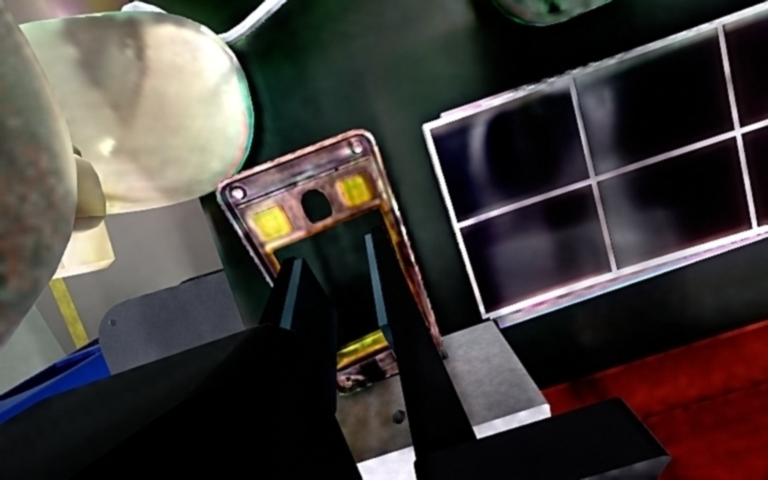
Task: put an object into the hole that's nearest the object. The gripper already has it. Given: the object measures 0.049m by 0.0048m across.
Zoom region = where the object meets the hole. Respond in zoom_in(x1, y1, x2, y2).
zoom_in(230, 80, 620, 470)
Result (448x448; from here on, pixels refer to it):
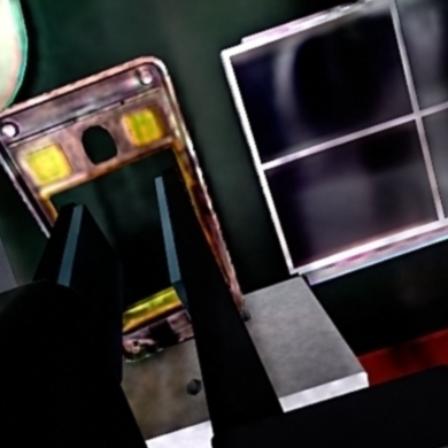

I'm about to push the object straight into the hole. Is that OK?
Not yet. Roll the object 8° clockwise, as seen from its tail end. Then push it straight in.

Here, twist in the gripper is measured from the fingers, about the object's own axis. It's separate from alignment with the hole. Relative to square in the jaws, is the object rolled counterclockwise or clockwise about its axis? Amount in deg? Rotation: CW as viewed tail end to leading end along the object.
Counterclockwise, 9°
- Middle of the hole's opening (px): [186, 334]
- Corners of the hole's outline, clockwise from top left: [125, 348], [247, 307], [251, 319], [124, 361]
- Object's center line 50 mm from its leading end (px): [137, 227]
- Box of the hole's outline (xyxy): [124, 307, 251, 361]
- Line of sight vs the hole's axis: 43°
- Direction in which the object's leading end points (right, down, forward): [0.32, 0.86, 0.41]

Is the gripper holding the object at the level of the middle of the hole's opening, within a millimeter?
Yes
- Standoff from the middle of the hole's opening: 0.5 mm
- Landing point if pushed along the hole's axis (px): [187, 334]
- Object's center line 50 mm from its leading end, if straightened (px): [135, 226]
